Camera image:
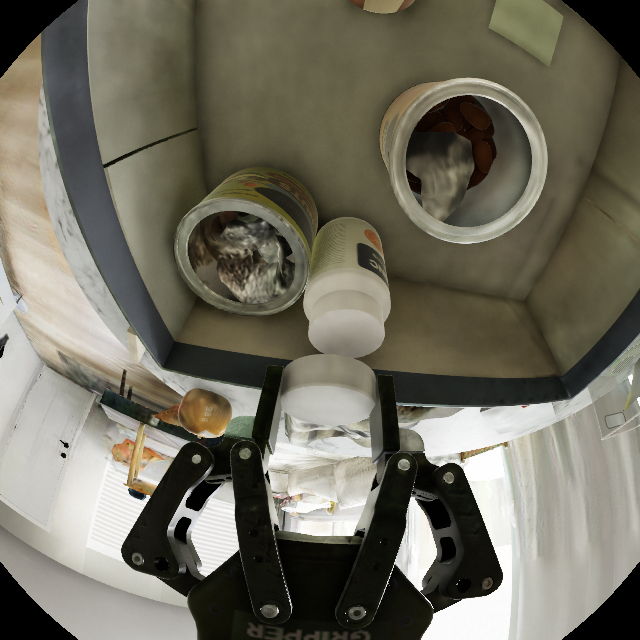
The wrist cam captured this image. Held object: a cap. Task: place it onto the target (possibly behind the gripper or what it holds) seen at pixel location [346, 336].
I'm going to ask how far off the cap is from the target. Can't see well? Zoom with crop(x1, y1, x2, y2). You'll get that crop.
crop(250, 280, 420, 450)
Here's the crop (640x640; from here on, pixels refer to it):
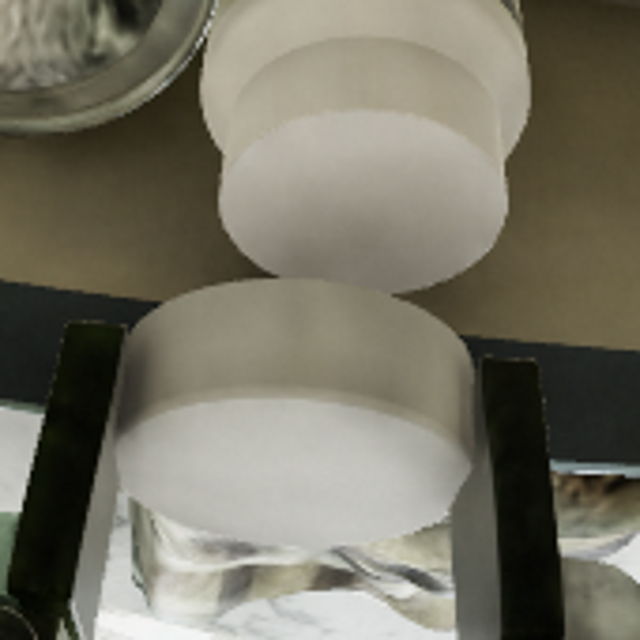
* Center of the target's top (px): (362, 213)
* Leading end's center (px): (296, 378)
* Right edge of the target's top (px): (507, 219)
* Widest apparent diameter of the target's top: 289 px
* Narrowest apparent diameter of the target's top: 185 px
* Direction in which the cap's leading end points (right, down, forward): [0.08, -0.73, 0.67]
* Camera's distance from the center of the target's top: 14.7 cm
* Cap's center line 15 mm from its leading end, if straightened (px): (289, 479)
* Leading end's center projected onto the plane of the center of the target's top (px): (306, 243)
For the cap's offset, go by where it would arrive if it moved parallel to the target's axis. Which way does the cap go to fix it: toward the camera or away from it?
Toward the camera, 7.5 mm.
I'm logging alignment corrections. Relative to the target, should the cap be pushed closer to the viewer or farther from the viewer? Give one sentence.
It should be pushed closer to the viewer.
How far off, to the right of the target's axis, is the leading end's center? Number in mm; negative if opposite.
-7.9
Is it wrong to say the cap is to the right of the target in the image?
Yes
